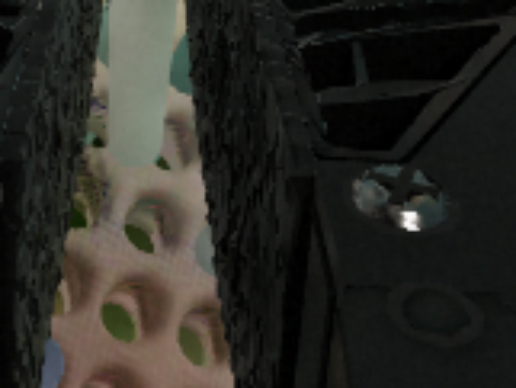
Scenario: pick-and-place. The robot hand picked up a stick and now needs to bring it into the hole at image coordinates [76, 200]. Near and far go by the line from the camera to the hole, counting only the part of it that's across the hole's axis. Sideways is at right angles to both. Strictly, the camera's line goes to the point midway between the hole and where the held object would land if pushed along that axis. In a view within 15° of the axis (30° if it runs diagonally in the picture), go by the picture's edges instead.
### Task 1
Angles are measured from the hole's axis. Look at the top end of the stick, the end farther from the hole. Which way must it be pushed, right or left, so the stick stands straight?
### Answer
Right
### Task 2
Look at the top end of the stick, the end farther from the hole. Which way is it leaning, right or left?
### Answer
Left
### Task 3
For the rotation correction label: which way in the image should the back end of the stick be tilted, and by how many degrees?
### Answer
Right, 12°
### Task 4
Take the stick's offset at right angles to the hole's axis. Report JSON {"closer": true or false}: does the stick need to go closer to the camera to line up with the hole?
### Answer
{"closer": true}
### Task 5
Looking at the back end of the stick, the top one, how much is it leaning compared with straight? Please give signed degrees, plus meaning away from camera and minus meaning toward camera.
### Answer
+5°
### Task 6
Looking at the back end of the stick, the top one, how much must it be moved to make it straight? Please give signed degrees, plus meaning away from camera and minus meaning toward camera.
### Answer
-5°
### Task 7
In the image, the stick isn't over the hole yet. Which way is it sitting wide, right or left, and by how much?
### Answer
Right, 3.3 mm
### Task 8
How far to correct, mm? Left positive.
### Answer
3.3 mm
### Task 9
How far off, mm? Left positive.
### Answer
-3.3 mm
